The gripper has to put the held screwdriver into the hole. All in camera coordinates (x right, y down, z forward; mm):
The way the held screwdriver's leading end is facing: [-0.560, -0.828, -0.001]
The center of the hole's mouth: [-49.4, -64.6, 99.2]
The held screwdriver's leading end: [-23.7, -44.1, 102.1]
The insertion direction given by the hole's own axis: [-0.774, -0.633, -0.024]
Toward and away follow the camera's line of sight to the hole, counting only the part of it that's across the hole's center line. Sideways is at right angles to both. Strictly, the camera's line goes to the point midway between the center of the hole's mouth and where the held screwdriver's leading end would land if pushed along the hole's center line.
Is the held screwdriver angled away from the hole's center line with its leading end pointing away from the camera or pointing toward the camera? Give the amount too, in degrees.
4° away
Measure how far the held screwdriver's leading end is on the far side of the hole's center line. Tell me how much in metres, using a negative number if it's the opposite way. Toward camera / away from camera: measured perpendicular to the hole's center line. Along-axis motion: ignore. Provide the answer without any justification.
0.002
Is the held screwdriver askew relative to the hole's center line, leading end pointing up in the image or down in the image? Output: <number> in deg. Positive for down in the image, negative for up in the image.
-16
